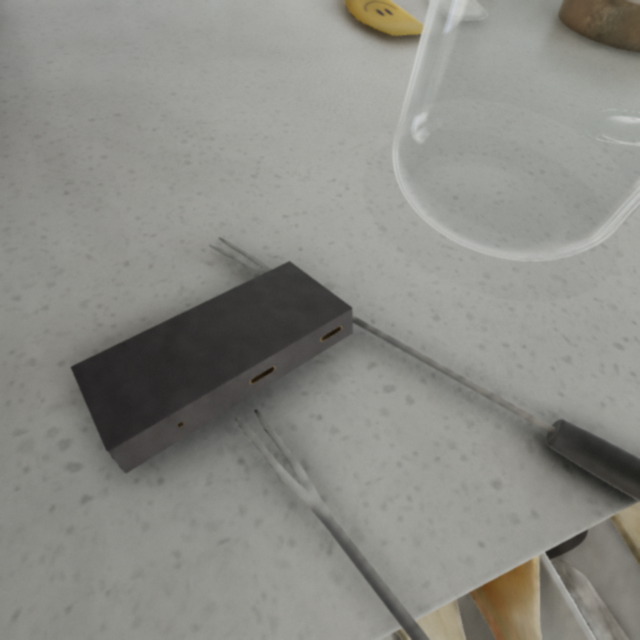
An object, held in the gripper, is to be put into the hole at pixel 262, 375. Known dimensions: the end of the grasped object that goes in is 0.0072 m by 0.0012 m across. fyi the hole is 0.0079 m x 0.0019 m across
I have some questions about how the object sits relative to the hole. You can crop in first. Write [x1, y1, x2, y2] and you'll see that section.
[160, 330, 300, 470]
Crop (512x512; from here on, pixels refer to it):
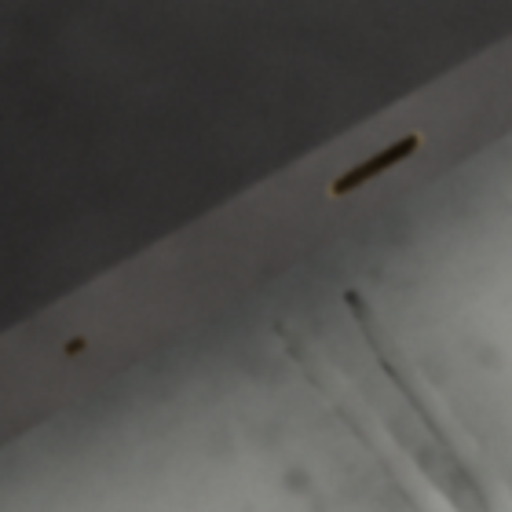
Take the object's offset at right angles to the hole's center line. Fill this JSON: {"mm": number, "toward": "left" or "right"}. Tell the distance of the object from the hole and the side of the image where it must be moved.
{"mm": 10.2, "toward": "right"}
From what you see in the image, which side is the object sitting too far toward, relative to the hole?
The left
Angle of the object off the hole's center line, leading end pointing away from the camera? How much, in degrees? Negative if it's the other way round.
-1.7
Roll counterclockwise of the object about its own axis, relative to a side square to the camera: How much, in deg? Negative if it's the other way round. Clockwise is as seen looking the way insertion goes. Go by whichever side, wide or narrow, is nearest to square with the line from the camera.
-28.1
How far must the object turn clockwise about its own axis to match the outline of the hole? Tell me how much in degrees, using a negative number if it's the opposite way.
-16.6
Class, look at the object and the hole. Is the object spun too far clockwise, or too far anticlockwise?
clockwise
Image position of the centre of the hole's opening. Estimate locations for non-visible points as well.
(375, 165)
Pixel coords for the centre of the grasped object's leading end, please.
(314, 308)
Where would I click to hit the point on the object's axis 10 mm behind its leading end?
(388, 403)
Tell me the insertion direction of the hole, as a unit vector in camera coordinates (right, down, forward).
[-0.61, -0.51, 0.61]
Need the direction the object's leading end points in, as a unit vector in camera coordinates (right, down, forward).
[-0.62, -0.53, 0.58]
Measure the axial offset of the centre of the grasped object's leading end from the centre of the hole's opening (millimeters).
6.5
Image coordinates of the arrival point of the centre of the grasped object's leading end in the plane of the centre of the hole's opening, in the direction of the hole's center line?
(271, 253)
